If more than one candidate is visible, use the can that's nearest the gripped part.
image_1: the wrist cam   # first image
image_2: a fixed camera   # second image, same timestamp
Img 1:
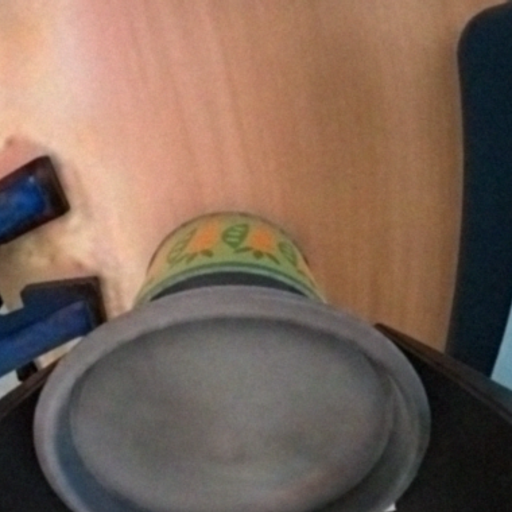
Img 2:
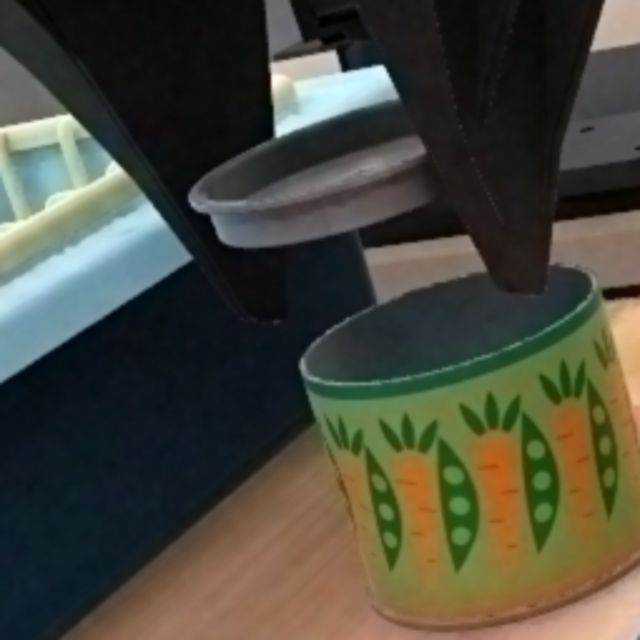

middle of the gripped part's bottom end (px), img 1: (232, 441)
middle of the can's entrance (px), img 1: (230, 378)
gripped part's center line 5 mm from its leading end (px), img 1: (233, 463)
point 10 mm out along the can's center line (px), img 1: (231, 403)
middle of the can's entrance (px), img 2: (447, 321)
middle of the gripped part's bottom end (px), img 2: (364, 189)
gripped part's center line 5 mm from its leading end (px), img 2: (356, 165)
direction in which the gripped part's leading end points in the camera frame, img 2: [0.29, 0.90, 0.32]
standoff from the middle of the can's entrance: 33.0 mm
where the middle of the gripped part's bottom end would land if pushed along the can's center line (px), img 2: (412, 344)
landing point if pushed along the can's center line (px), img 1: (230, 341)
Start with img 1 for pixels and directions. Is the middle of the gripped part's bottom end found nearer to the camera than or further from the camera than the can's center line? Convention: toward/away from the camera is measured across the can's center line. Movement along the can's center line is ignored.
nearer
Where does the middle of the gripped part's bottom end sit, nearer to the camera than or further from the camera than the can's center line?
nearer
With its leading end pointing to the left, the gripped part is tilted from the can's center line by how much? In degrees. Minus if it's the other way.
1
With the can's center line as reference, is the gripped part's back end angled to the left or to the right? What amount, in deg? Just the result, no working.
1° right
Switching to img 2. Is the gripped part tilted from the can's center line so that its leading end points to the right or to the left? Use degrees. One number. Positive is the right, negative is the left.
1
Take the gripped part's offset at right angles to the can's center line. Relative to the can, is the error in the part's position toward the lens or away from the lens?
Toward the lens
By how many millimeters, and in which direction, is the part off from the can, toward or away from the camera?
8.7 mm toward the camera
